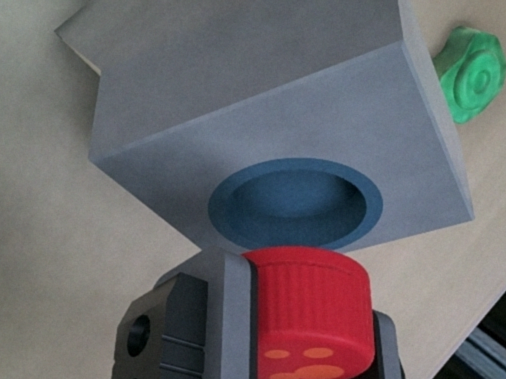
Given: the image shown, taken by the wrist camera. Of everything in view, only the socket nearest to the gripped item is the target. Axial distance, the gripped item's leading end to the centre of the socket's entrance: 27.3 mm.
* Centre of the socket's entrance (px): (295, 213)
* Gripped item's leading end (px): (289, 284)
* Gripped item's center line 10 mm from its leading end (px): (290, 335)
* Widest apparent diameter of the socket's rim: 142 px
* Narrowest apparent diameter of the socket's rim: 79 px
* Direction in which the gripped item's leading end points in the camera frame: [-0.02, -0.90, 0.43]
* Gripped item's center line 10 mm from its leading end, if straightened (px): (290, 335)
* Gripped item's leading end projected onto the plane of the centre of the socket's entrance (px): (286, 164)

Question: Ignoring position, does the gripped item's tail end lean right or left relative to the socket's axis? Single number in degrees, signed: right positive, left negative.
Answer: 0

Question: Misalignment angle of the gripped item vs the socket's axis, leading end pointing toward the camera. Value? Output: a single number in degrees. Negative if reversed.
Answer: 1

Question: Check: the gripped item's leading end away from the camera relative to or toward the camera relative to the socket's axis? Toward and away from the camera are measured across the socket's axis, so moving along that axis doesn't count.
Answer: Toward

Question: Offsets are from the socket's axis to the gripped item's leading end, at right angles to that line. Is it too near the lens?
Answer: Yes
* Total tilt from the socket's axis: 1°
